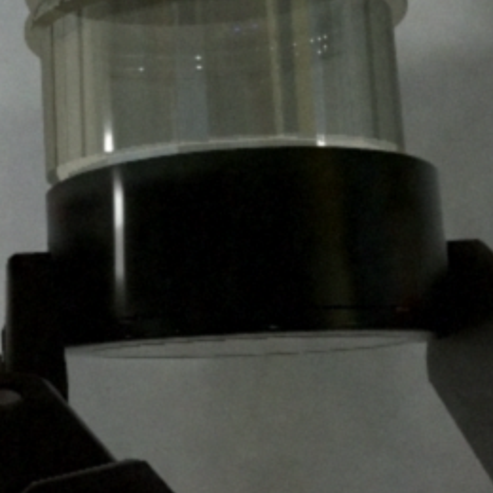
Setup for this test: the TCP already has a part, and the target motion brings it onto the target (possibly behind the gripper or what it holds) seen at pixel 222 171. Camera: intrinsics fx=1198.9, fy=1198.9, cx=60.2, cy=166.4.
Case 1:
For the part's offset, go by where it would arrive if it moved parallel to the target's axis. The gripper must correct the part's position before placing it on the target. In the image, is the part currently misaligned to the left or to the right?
To the right
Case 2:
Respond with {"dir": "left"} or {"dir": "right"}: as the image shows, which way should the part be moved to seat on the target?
{"dir": "left"}
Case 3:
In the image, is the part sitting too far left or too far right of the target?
Right
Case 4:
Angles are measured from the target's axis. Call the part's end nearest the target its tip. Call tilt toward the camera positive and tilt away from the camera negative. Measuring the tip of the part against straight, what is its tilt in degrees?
-1.8°
